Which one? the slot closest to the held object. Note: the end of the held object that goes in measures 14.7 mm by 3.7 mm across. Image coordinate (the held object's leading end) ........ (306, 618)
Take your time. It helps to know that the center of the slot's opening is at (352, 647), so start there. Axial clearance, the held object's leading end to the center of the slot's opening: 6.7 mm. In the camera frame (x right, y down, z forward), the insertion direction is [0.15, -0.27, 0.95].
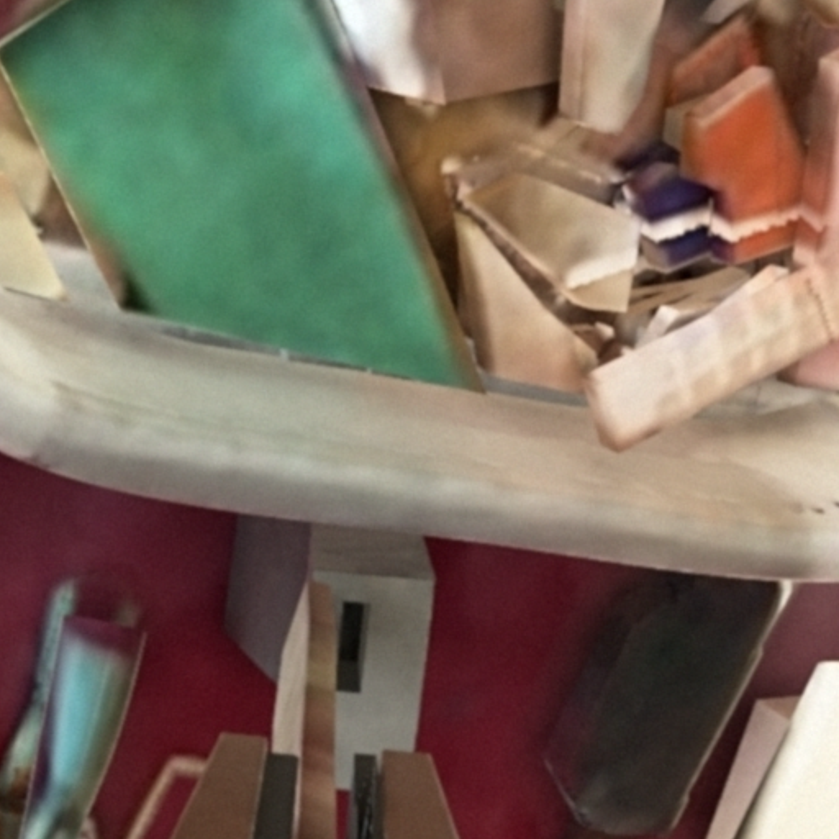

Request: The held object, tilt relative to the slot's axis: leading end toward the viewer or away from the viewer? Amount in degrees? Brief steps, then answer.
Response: If it were straight, the held object would be seen about 17° from end-on
It's seen about 17° from end-on
Its tail end leans 17 - 17 = 0°
So: 0°

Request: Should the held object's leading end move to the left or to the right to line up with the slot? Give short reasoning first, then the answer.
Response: Leading end at (306, 618), slot at (352, 647)
Gap along the axis ≈ 6.7 mm
Pushed straight in, it lands at (306, 606)
Its miss has a component of 44.2 px to the left
Scale that way ≈ 6.33 px/mm
Offset = 44.2 / 6.33 = 7.0 mm
So: right

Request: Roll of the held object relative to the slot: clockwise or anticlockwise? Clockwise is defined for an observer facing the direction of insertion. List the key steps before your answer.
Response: Across its leading end, its midline runs from (294, 614) to (317, 622)
Matched to the slot, that would run from (294, 617) to (318, 619)
So it's rolled about 13° clockwise
So: clockwise

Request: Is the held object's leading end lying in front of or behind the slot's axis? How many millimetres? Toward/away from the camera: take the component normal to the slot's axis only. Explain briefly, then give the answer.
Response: Leading end at (306, 618), slot at (352, 647)
Gap along the axis ≈ 6.7 mm
Pushed straight in, it lands at (306, 606)
Its miss has a component of 42.5 px toward the viewer
Scale that way ≈ 5.96 px/mm
Offset = 42.5 / 5.96 = 7.1 mm
So: in front, 7.1 mm
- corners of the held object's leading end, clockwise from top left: (307, 577), (330, 584), (305, 658), (282, 651)
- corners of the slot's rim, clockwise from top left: (343, 600), (370, 603), (361, 693), (333, 691)
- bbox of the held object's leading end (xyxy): [282, 577, 330, 658]
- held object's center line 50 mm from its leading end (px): (304, 735)
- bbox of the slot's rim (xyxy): [333, 600, 370, 693]
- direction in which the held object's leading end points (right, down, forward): [0.15, -0.26, 0.95]
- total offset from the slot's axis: 10.0 mm
